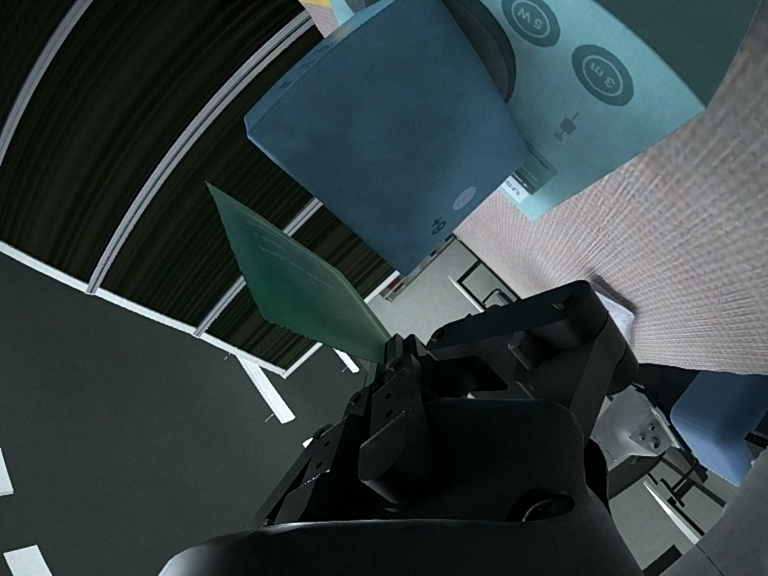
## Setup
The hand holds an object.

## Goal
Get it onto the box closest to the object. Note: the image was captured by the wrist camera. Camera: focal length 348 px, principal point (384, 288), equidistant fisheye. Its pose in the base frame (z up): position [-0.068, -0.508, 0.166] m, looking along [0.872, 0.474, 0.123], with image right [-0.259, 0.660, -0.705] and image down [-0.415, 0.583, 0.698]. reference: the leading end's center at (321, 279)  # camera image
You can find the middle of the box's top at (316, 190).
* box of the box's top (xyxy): [241, 118, 406, 280]
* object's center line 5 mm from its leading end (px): (313, 287)
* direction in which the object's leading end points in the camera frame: [0.70, -0.70, -0.12]
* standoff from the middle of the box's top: 25.8 mm
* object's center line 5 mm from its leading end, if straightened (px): (313, 287)
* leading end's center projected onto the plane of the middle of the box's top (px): (362, 236)
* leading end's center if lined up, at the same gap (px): (276, 233)
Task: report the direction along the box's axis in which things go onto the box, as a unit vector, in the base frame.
[0.00, 0.00, -1.00]
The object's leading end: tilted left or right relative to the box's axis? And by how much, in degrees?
left, 0.2°
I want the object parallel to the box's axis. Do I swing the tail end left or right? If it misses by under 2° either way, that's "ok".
ok
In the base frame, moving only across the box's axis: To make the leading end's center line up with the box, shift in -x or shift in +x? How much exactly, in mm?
Hard to tell from this view: somewhere between 6.0 mm +x and 18.0 mm +x. I'd look again from closer, or from another side.
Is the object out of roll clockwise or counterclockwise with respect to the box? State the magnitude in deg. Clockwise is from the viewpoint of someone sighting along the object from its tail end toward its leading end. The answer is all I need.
clockwise, 11.5°
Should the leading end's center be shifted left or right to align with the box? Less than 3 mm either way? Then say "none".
left
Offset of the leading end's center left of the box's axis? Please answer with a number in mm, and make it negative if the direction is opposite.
-28.1
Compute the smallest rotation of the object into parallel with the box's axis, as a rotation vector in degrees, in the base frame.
[0, 0, 0]
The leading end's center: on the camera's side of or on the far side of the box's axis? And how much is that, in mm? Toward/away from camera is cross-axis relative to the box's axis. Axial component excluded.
Can't tell exactly from this view: somewhere between 14.0 mm to the camera's side and 3.0 mm to the far side. A closer look or another angle would help.
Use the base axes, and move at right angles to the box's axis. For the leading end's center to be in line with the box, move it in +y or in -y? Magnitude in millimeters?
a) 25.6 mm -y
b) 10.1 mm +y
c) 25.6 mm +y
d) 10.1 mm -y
a
